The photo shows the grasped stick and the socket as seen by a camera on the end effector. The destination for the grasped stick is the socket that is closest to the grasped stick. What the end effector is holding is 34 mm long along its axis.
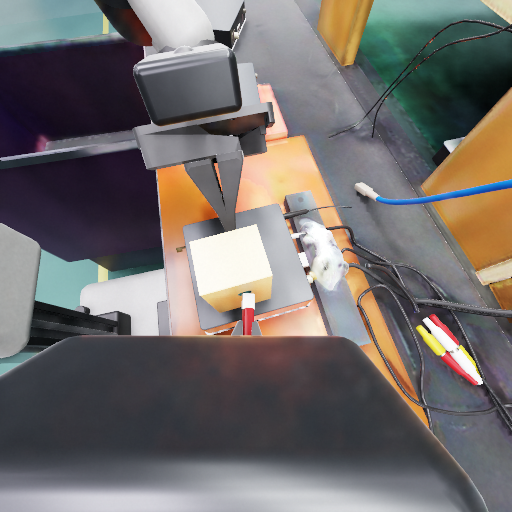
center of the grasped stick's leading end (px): (248, 293)
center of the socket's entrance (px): (244, 293)
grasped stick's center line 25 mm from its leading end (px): (247, 332)
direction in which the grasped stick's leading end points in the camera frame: [0.00, -0.92, 0.39]
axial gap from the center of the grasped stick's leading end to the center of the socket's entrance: 3.2 mm
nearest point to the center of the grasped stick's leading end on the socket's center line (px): (246, 297)
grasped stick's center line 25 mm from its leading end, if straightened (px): (258, 331)

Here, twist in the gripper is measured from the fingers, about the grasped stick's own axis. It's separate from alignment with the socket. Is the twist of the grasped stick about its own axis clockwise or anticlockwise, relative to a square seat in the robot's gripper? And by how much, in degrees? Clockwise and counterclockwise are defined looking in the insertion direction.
Can't tell exactly from this view: somewhere between 39° clockwise and 0°. A closer look or another angle would help.

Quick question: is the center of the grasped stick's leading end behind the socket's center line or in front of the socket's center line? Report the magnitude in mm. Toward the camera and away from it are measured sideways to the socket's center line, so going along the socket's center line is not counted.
Hard to tell from this view: probably between 13.0 mm in front and 0.0 mm. I'd look again from closer, or from another side.
